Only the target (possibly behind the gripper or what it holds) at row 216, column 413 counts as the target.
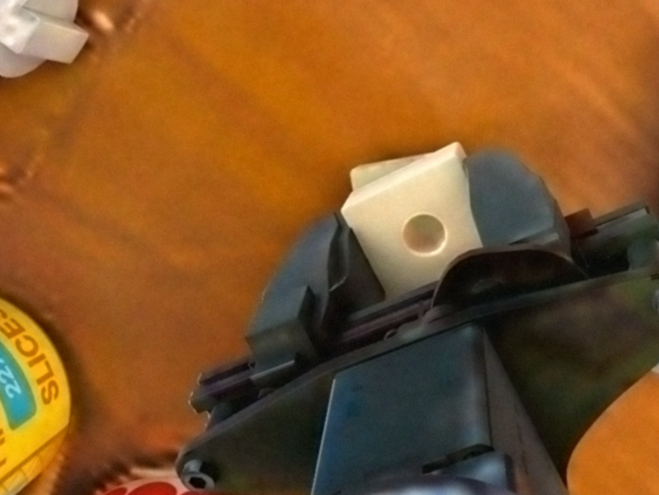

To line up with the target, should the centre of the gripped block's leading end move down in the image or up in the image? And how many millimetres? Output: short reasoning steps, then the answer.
Leading end at x=429, y=217, target at x=413, y=216
Gap along the axis ≈ 6.6 mm
Pushed straight on, it lands at x=430, y=213
Its miss has a component of 2.6 px up in the image
Scale that way ≈ 3.75 px/mm
Offset = 2.6 / 3.75 = 0.7 mm
=> 0.7 mm down
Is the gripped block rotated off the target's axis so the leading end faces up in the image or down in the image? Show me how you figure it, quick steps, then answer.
Leading end at x=429, y=217
10 mm back along its center line: x=426, y=229
If it were straight, that would be at x=428, y=222
The difference has a component of 7.3 px down in the image
At about 4.07 px/mm, that's 7.3 / 4.07 = 1.8 mm
Its tail end leans asin(1.8 / 10) = 10° that way, so its leading end points up in the image
=> up
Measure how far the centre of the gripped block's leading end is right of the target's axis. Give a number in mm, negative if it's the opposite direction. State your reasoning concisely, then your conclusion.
Leading end at x=429, y=217, target at x=413, y=216
Gap along the axis ≈ 6.6 mm
Pushed straight on, it lands at x=430, y=213
Its miss has a component of 16.6 px right
Scale that way ≈ 3.78 px/mm
Offset = 16.6 / 3.78 = 4.4 mm
=> 4.4
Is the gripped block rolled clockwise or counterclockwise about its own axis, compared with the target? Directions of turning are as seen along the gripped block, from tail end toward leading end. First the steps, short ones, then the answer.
Across its leading end, its midline runs from x=376, y=241 to x=484, y=191
Matched to the target, that would run from x=370, y=226 to x=490, y=208
So it's rolled about 17° counterclockwise
=> counterclockwise
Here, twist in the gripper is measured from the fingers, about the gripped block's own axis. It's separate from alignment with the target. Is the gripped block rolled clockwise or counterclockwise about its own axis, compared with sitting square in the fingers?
counterclockwise
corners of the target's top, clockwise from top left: x=348, y=169, x=459, y=150, x=478, y=262, x=368, y=280
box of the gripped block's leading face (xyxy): [349, 139, 509, 289]
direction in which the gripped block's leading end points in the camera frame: [0.08, -0.32, 0.94]
